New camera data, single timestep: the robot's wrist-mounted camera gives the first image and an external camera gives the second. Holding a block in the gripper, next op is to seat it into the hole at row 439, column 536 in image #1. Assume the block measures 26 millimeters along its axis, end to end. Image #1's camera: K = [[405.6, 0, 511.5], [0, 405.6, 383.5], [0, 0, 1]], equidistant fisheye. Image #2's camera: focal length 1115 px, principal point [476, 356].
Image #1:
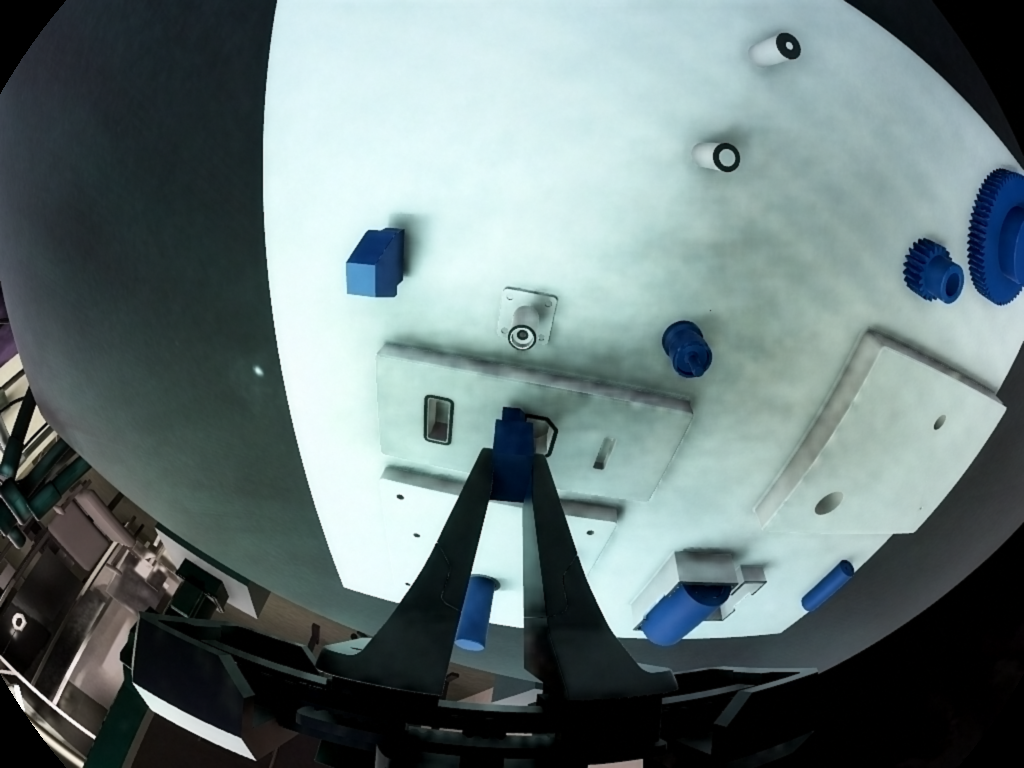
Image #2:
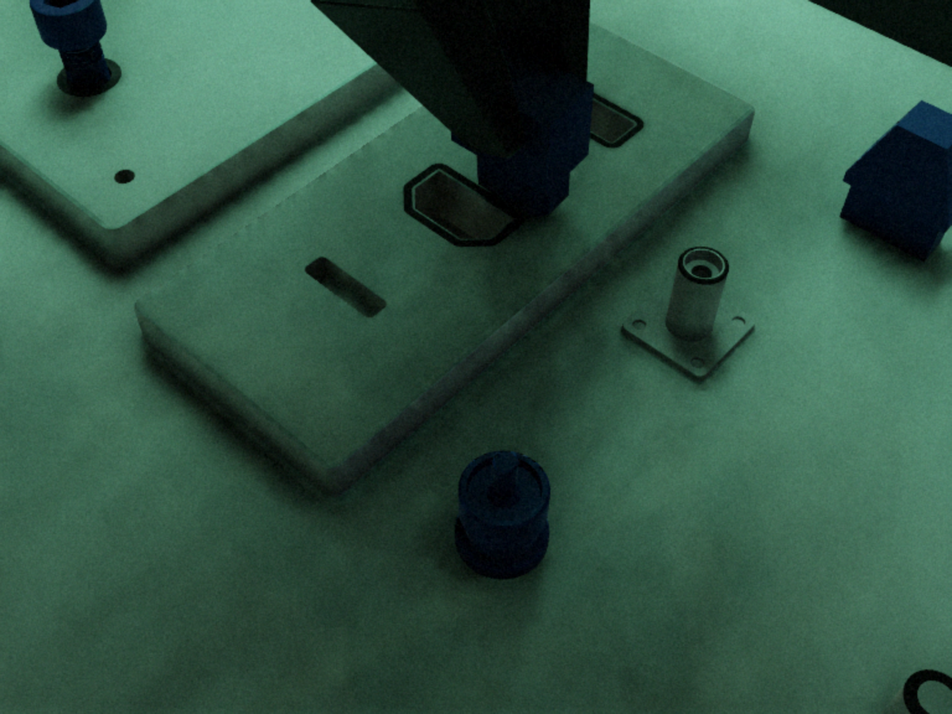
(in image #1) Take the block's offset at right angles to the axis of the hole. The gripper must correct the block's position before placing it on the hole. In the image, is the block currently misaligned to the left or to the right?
To the left

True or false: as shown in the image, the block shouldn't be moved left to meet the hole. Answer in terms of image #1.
True

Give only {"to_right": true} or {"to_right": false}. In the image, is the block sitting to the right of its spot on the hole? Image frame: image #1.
{"to_right": false}

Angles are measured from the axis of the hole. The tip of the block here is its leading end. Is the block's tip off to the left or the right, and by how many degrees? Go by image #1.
The left, 5°

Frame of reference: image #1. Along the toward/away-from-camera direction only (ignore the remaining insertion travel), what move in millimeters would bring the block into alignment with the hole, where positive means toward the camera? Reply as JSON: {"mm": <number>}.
{"mm": -7}
